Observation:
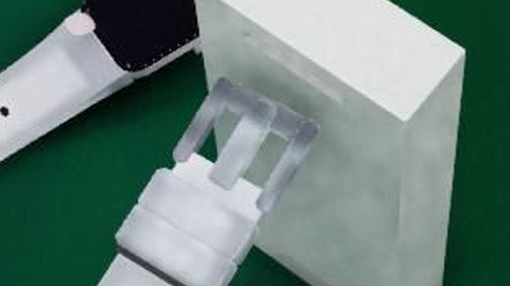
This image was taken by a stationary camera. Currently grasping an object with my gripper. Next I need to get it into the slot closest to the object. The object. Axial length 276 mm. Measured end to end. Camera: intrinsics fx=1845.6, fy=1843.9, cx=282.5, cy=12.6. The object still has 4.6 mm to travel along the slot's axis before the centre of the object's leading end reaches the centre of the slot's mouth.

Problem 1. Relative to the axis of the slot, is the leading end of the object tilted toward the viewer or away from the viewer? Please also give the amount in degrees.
9.8 degrees toward
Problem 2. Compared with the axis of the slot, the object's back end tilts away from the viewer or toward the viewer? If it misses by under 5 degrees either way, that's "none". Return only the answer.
Away
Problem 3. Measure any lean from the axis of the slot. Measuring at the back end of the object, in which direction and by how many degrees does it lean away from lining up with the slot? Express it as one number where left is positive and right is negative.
-7.6°
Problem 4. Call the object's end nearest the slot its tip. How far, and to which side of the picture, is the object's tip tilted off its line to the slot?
7.6° to the left
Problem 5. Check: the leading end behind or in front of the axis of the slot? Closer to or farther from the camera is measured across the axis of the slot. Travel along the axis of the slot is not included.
Behind
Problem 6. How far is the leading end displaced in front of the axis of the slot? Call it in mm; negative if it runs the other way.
-5.8
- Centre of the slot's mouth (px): (290, 64)
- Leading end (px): (273, 98)
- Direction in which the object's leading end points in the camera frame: [0.54, -0.81, 0.22]
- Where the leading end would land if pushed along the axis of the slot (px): (289, 80)
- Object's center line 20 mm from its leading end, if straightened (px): (200, 182)
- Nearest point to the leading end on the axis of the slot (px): (274, 83)
